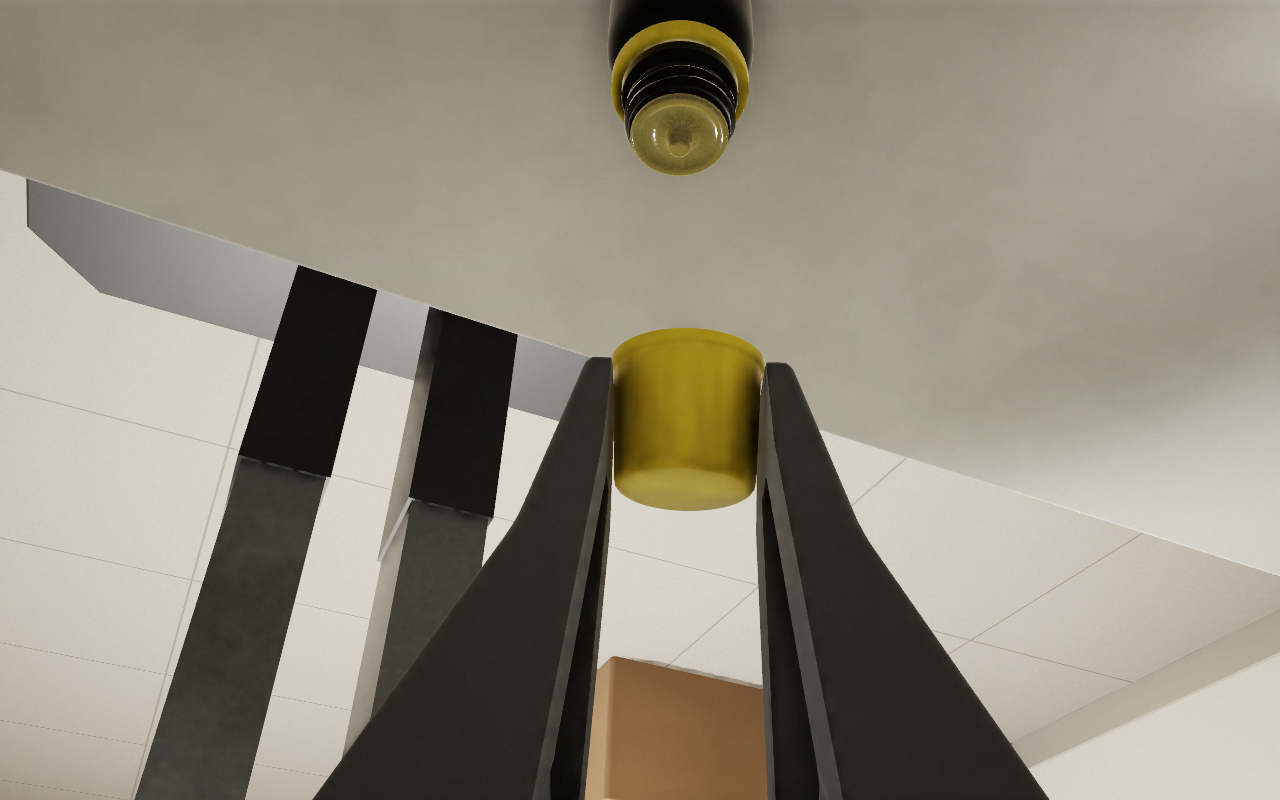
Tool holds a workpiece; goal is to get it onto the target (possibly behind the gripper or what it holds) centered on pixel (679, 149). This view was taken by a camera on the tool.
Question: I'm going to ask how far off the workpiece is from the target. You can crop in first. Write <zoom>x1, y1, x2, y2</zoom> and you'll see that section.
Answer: <zoom>360, 20, 960, 620</zoom>
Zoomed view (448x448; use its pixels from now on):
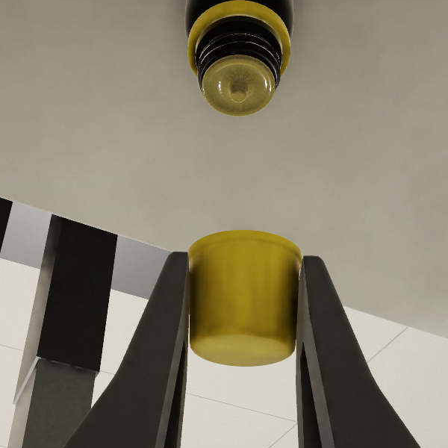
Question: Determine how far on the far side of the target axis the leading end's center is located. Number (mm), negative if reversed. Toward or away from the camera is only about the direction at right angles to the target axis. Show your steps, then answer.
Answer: Leading end at (244, 256), target at (238, 96)
Gap along the axis ≈ 37.0 mm
Pushed straight on, it lands at (245, 127)
Its miss has a component of 30.0 px to the far side
Scale that way ≈ 3.68 px/mm
Offset = 30.0 / 3.68 = 8.2 mm
=> +8.2
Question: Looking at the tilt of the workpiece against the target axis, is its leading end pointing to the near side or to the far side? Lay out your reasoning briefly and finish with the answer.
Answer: If it were straight, the workpiece would be seen about 50° from end-on
It's seen about 64° from end-on
Its rear end leans 64 - 50 = 14° to the far side, so its leading end points to the near side
=> near side
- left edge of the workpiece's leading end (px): (187, 255)
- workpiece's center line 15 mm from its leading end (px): (242, 330)
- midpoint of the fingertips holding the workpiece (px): (244, 272)
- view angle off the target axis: 39°
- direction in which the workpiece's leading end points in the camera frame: [0.04, -0.91, 0.41]
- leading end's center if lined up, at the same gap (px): (237, 227)
